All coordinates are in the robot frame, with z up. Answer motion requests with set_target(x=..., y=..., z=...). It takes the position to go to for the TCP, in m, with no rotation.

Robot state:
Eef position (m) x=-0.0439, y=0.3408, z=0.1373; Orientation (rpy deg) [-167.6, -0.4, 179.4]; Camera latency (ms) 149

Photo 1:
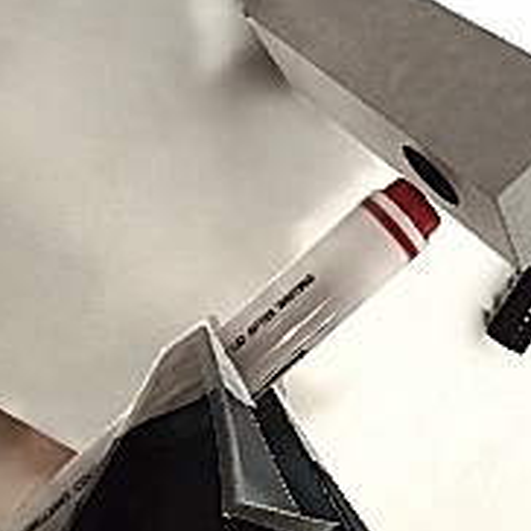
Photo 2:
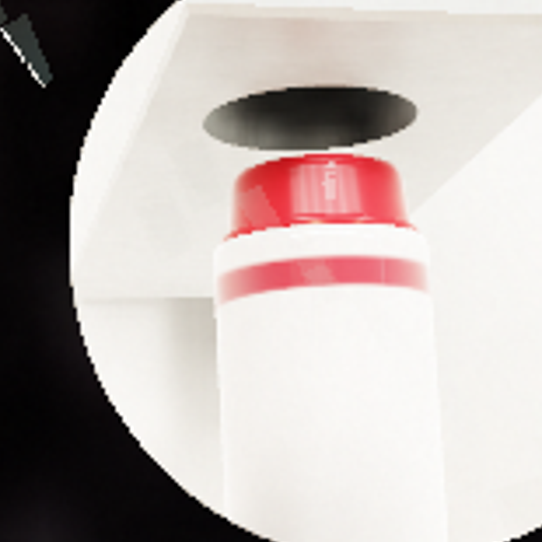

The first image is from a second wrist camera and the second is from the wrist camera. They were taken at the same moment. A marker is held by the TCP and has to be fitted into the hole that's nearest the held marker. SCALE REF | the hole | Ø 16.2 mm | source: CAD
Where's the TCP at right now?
x=-0.0439, y=0.3408, z=0.1373
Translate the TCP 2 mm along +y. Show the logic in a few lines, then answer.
Now at x=-0.0439, y=0.3408, z=0.1373
Move by x=0.0000, y=0.0020, z=0.0000
x: -0.0439 + 0.0000 = -0.0439
y: 0.3408 + 0.0020 = 0.3428
z: 0.1373 + 0.0000 = 0.1373
Answer: set_target(x=-0.0439, y=0.3428, z=0.1373)
